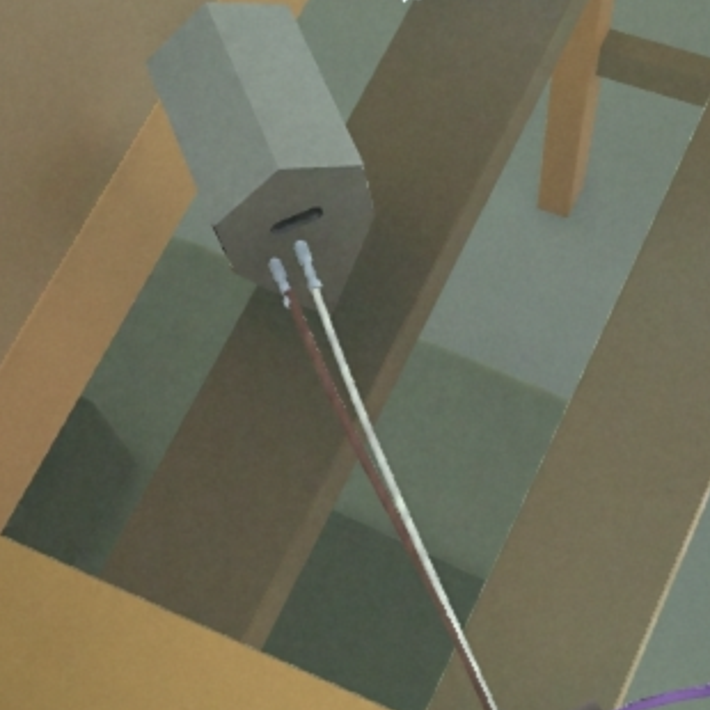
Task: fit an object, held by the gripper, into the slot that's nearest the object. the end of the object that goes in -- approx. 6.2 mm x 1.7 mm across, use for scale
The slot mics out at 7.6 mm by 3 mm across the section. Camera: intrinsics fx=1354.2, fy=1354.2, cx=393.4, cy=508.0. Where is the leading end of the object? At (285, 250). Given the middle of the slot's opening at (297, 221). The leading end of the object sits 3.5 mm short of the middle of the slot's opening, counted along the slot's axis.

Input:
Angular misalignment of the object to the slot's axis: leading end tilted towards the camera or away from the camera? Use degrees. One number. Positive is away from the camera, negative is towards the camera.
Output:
-4

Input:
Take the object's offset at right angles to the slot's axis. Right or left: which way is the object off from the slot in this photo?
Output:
It's off to the left.

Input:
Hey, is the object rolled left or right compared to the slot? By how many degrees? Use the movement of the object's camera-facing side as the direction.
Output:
Left, 31°

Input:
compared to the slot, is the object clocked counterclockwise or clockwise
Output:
counterclockwise
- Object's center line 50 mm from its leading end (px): (426, 584)
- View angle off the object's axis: 61°
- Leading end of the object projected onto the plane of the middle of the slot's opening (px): (276, 229)
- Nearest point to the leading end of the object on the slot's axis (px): (306, 241)
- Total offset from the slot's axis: 3.0 mm
